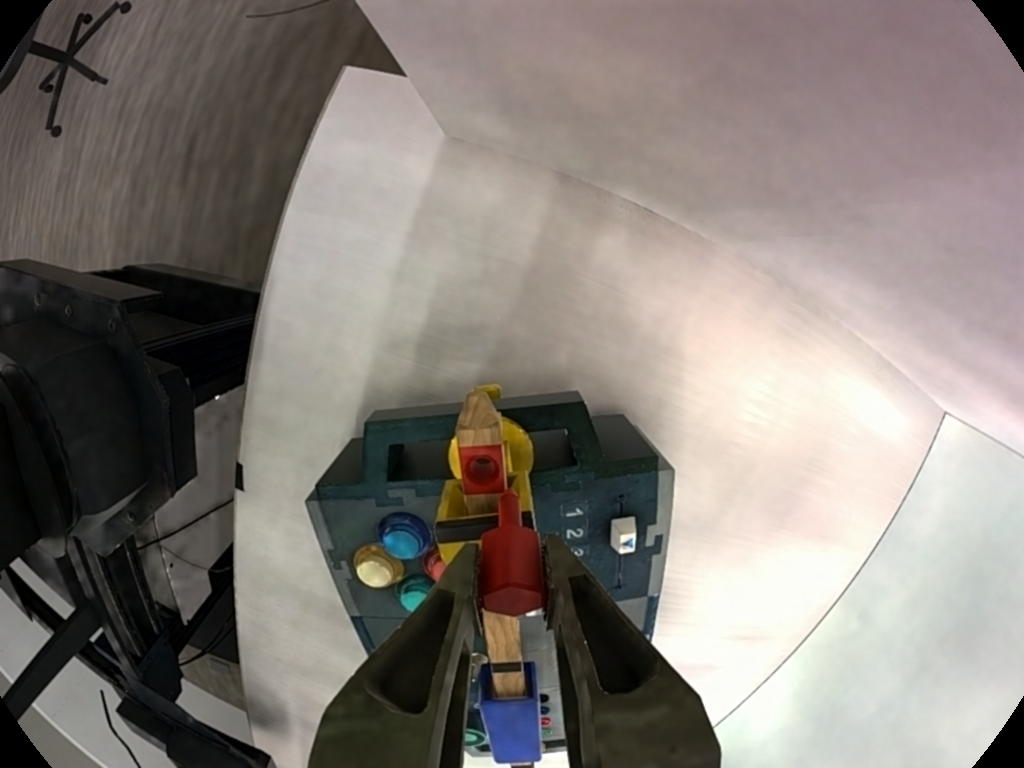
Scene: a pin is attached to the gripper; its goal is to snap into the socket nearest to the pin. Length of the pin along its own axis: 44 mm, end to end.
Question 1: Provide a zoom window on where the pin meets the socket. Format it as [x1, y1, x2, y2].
[430, 420, 580, 570]
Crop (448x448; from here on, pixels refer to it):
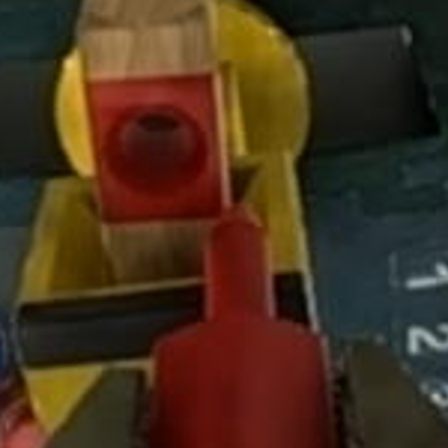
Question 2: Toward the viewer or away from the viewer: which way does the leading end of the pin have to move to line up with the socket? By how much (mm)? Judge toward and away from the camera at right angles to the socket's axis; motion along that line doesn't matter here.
2.0 mm toward
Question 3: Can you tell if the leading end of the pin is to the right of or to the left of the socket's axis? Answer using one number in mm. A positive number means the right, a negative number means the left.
9.7
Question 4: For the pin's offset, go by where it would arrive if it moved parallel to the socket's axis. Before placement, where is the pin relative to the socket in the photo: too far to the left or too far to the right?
It's too far to the right.
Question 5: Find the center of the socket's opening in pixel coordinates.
(156, 151)
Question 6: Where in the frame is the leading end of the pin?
(236, 211)
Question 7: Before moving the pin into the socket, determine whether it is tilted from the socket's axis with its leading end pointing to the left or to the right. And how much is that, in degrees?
1 deg left
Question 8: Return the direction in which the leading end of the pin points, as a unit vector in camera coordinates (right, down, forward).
[-0.03, -0.50, 0.87]
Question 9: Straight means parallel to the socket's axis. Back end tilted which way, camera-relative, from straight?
Away from the camera.
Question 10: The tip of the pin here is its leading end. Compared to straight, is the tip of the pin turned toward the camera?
Yes
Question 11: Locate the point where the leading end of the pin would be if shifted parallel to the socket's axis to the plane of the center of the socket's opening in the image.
(235, 168)
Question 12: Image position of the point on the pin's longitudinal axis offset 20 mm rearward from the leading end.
(241, 346)
